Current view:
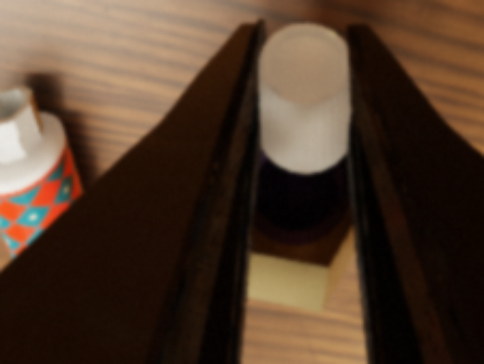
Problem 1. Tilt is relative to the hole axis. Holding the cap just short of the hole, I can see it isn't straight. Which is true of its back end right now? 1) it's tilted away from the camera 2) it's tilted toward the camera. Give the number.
1
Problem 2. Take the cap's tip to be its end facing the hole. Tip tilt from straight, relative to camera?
5° toward the camera.
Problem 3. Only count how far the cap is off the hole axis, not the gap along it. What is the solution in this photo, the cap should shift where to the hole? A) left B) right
A
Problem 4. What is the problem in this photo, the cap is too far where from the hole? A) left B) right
B
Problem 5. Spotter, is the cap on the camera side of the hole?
No
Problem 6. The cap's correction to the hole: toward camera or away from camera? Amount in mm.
Toward camera, 2.0 mm.
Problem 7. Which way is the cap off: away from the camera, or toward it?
away
